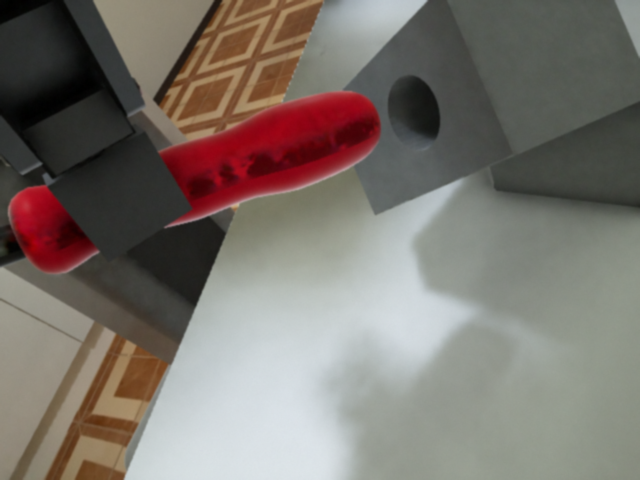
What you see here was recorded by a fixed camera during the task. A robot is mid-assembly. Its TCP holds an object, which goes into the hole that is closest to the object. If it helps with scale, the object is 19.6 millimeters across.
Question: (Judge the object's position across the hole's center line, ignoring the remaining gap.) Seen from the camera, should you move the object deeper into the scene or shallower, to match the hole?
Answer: Deeper

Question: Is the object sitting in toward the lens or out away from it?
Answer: in

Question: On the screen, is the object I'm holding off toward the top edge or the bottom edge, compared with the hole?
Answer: top
